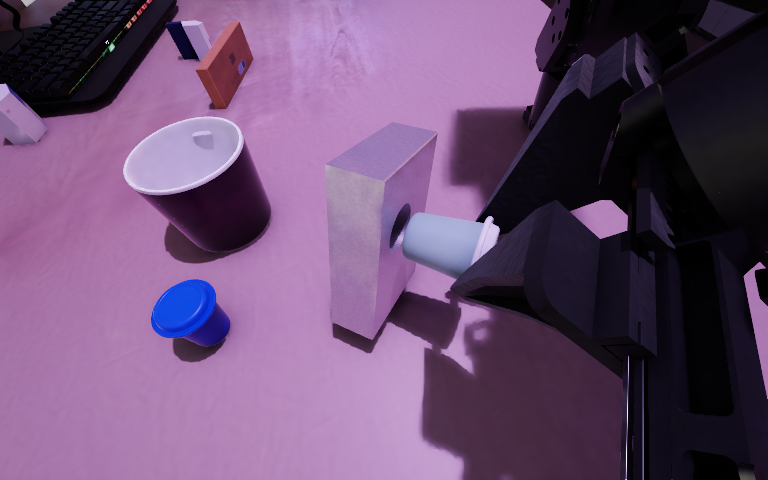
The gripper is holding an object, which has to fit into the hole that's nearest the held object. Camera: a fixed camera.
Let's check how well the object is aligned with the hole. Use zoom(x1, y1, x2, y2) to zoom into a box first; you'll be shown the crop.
zoom(360, 160, 500, 300)
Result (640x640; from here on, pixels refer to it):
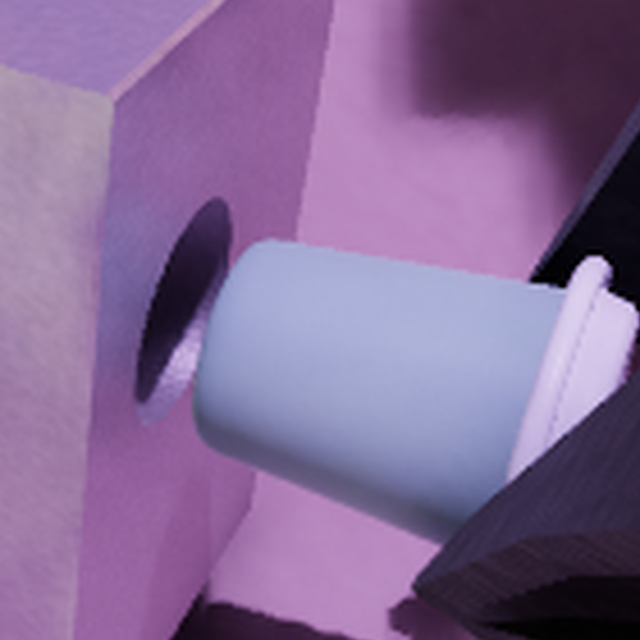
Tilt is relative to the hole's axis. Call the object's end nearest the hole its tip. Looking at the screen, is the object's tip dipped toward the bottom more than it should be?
Yes
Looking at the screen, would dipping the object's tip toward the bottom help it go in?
No
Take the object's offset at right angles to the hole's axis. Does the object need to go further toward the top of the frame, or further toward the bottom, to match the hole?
Further toward the top
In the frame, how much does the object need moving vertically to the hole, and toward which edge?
1.6 mm, toward the top edge
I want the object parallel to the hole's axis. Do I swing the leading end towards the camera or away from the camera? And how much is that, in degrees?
towards, 1.4°
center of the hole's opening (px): [185, 312]
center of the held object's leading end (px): [229, 341]
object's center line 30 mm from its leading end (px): [489, 417]
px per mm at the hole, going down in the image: 8.7
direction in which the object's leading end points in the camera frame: [-0.90, -0.28, 0.33]
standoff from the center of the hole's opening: 0.0063 m
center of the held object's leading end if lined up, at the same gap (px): [235, 328]
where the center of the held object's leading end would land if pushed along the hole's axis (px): [179, 324]
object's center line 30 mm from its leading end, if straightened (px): [487, 426]
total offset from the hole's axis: 0.0017 m
